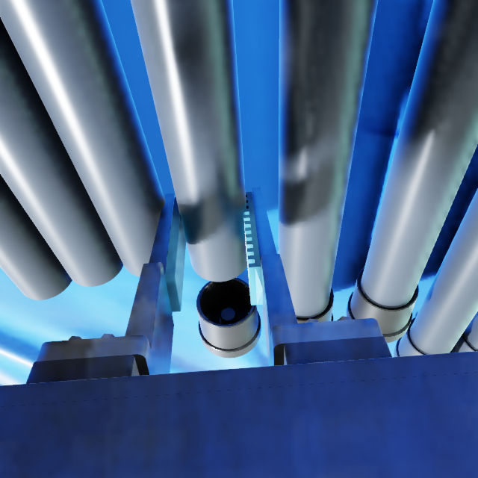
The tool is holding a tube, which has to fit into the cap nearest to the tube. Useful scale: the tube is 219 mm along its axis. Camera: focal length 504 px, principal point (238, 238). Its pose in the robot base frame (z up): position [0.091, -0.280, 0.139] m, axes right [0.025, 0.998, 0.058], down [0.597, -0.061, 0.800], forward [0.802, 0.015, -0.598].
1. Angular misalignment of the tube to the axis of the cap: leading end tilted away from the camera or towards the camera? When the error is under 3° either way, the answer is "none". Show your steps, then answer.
If it were straight, the tube would be seen about 36° from end-on
It's seen about 36° from end-on
Its rear end leans 36 - 36 = 0°
=> none
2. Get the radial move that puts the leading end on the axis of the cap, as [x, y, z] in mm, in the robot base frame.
[0.0, -0.6, -1.7]
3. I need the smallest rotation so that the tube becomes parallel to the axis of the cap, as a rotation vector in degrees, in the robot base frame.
[0, 0, 0]
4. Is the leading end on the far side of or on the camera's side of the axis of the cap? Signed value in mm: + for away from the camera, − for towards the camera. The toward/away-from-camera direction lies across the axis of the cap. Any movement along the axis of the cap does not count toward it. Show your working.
Leading end at (220, 257), cap at (226, 300)
Gap along the axis ≈ 38.4 mm
Pushed straight in, it lands at (227, 303)
Its miss has a component of 3.1 px towards the camera
Scale that way ≈ 1.78 px/mm
Offset = 3.1 / 1.78 = 1.7 mm
=> -1.7
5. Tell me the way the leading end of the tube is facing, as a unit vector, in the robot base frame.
[1.00, 0.03, 0.01]
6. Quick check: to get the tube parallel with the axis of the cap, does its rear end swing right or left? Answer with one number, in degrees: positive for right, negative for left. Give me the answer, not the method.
0
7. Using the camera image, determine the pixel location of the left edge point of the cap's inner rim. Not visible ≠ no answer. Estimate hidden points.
(199, 304)
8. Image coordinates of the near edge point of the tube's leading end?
(224, 282)
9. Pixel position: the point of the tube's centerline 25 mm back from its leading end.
(214, 220)
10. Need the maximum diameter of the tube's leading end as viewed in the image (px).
59
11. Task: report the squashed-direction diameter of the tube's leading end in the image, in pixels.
48
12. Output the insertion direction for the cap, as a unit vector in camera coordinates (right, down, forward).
[0.06, 0.61, 0.79]
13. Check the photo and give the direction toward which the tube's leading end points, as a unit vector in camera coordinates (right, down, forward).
[0.06, 0.61, 0.79]
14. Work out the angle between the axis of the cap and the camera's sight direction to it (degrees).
31
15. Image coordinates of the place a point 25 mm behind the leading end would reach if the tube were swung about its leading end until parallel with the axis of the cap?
(214, 220)
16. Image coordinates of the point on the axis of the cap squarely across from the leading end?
(218, 254)
